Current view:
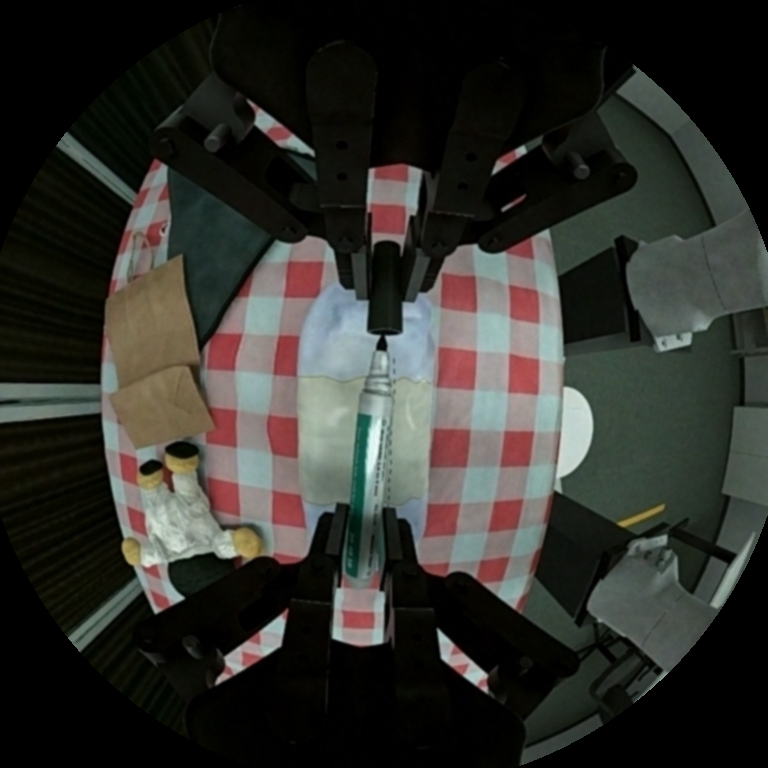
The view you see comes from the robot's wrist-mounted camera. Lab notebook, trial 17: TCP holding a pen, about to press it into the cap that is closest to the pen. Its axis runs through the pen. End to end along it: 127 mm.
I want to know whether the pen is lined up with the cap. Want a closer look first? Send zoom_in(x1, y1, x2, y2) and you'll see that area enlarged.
zoom_in(330, 310, 430, 410)
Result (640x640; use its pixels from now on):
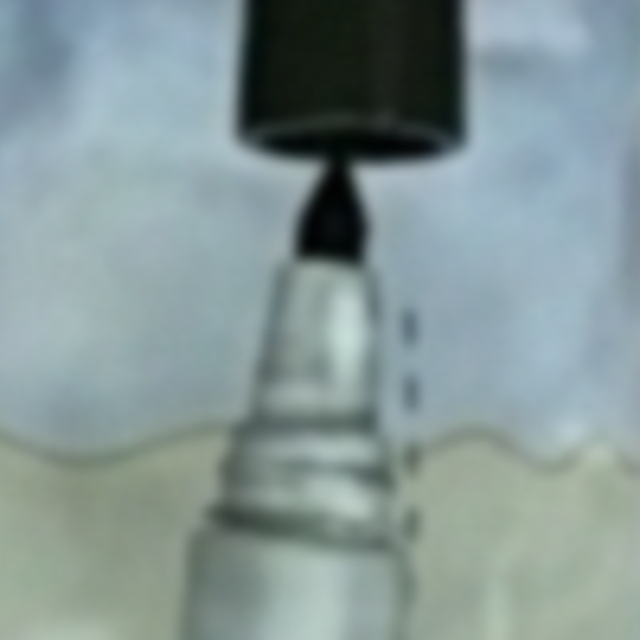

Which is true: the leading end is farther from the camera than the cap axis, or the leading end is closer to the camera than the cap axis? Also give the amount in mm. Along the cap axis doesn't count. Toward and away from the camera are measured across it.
Hard to tell from this view: probably between 5.0 mm closer and 6.0 mm farther. I'd look again from closer, or from another side.

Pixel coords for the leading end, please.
[339, 164]

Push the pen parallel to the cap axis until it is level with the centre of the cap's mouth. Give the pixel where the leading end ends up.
[339, 150]

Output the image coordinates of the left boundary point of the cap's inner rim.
[259, 143]

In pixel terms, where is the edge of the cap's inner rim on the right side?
[442, 148]

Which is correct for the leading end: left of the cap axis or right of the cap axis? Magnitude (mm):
0.7 mm left

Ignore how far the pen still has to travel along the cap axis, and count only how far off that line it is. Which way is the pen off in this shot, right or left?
It's off to the left.

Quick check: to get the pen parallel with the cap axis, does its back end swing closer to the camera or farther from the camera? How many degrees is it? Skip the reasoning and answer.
1.4 degrees farther

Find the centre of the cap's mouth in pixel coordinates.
[350, 145]

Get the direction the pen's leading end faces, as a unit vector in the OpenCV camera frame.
[0.10, -0.99, 0.03]

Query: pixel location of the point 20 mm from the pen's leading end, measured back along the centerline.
[310, 445]

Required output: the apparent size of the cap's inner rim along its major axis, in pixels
182

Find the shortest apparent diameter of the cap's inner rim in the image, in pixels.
34

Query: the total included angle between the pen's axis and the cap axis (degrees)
4.5
